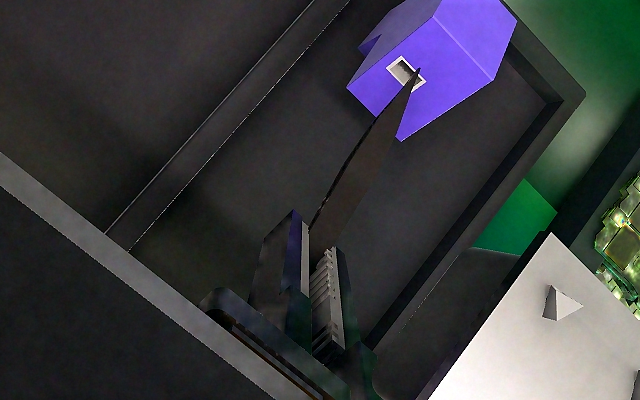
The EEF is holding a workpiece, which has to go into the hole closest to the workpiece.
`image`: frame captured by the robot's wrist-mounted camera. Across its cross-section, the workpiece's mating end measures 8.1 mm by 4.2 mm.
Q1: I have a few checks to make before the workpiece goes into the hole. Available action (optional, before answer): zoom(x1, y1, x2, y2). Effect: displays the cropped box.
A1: zoom(370, 20, 480, 130)
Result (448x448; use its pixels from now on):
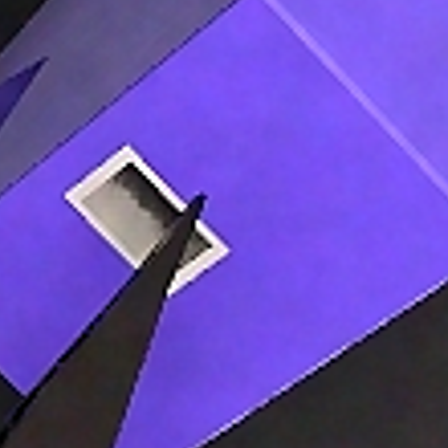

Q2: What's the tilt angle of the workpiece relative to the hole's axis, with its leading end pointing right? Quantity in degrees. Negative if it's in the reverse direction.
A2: 1

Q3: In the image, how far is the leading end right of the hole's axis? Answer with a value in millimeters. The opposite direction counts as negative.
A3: 3.0

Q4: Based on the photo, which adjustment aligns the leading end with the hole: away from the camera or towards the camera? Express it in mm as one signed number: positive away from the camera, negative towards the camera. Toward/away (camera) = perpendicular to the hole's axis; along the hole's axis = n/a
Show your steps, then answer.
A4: Leading end at (199, 199), hole at (146, 223)
Gap along the axis ≈ 2.7 mm
Pushed straight in, it lands at (207, 183)
Its miss has a component of 64.8 px towards the camera
Scale that way ≈ 9.44 px/mm
Offset = 64.8 / 9.44 = 6.9 mm
Answer: 6.9

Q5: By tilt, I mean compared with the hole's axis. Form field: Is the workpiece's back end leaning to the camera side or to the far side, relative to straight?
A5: The back end leans 5° to the far side.
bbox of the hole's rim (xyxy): [80, 160, 213, 284]
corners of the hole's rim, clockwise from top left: (80, 201), (131, 160), (213, 245), (161, 284)
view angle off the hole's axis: 36 degrees
